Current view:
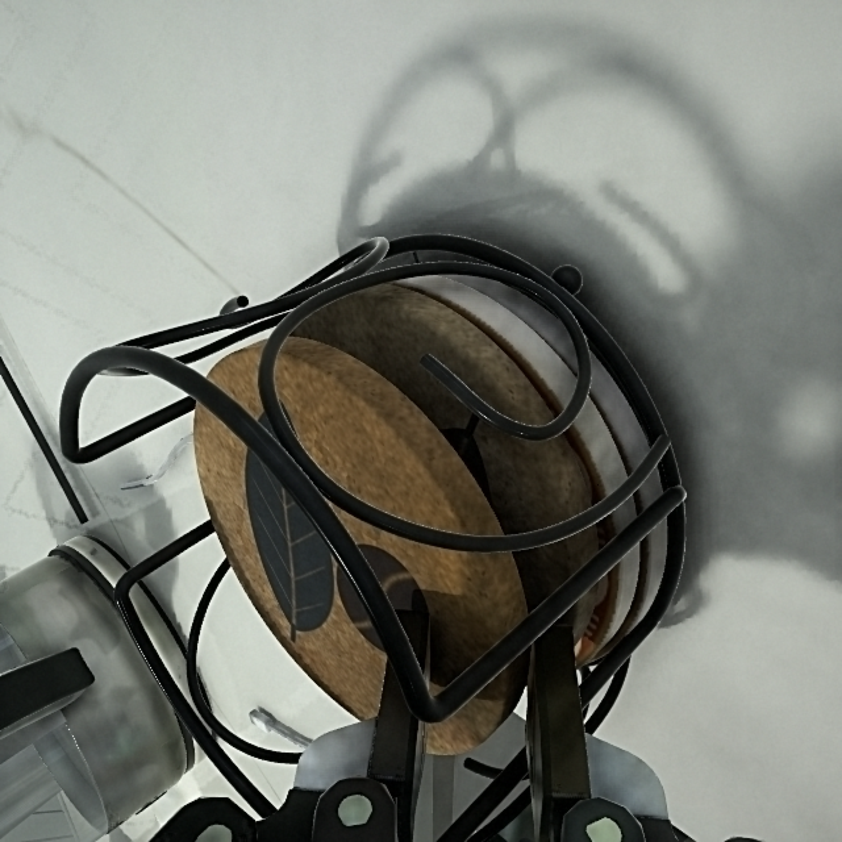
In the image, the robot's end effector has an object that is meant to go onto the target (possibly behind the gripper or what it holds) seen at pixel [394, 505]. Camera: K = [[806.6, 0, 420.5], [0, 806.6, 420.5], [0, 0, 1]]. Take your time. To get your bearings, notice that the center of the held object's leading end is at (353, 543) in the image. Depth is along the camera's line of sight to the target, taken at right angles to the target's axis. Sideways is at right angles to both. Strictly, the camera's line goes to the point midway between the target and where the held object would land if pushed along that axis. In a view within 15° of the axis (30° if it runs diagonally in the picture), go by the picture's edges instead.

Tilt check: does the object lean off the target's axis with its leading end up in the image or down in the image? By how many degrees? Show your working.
Leading end at (353, 543)
10 mm back along its center line: (320, 567)
If it were straight, that would be at (319, 566)
The difference has a component of 0.7 px down in the image
At about 4.65 px/mm, that's 0.7 / 4.65 = 0.2 mm
Its tail end leans asin(0.2 / 10) = 1° that way, so its leading end points up in the image
Answer: Up, 1°
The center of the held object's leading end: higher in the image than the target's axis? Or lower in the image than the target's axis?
Lower
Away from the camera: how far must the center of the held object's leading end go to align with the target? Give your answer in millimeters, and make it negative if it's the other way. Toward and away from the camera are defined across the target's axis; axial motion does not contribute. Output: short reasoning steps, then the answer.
Leading end at (353, 543), target at (394, 505)
Gap along the axis ≈ 10.9 mm
Pushed straight on, it lands at (388, 521)
Its miss has a component of 13.6 px away from the camera
Scale that way ≈ 2.37 px/mm
Offset = 13.6 / 2.37 = 5.7 mm
Answer: -5.7
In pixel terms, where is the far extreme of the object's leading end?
(277, 592)
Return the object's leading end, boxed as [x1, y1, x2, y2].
[220, 335, 532, 732]
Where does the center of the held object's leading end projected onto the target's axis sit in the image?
(359, 528)
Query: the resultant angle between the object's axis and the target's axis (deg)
1°
